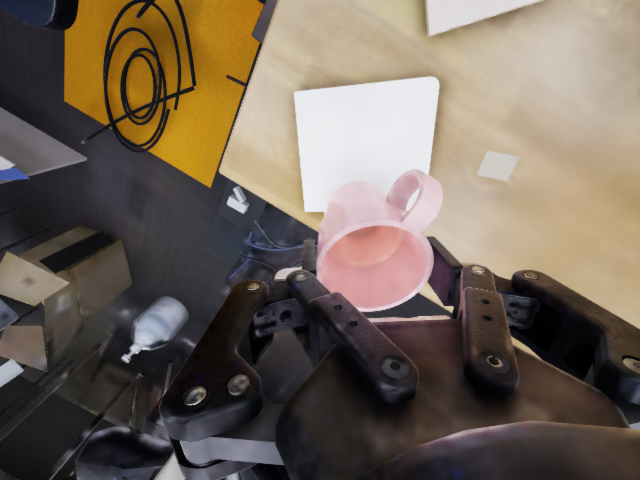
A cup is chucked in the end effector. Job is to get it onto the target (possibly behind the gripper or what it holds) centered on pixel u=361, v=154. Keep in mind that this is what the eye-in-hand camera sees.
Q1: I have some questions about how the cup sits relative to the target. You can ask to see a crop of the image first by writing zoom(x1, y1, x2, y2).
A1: zoom(190, 10, 520, 340)
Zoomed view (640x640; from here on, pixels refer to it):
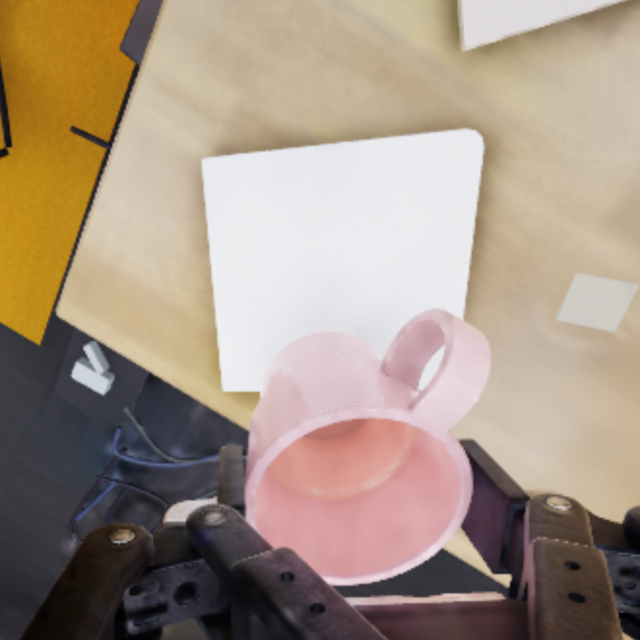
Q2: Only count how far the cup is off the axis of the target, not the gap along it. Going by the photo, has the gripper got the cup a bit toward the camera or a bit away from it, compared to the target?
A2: A bit away from the camera, 32.3 mm.
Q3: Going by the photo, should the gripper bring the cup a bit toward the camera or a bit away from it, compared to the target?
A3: A bit toward the camera, 32.3 mm.
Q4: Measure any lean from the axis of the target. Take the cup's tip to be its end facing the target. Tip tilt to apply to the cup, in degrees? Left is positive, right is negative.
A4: -15°
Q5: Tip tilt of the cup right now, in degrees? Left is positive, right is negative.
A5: +15°
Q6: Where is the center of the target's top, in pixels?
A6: [333, 280]
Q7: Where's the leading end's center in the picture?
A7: [324, 390]
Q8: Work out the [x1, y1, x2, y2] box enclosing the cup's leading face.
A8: [260, 330, 388, 443]
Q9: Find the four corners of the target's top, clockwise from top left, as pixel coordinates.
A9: [195, 153], [486, 127], [458, 395], [222, 391]
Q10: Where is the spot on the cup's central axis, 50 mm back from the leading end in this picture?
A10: [347, 472]
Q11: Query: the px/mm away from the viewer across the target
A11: 2.7
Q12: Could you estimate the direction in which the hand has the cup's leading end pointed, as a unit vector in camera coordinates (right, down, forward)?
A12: [-0.03, -0.56, 0.83]
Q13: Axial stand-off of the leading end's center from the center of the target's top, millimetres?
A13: Hard to tell when looking along the axis: about 21 to 44 mm. A look from the side would settle it.
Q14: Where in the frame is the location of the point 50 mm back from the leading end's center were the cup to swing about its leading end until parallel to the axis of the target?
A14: [305, 458]
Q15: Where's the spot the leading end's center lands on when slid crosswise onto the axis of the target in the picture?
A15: [326, 298]
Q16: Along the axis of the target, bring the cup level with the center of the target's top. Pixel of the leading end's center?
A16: [331, 364]
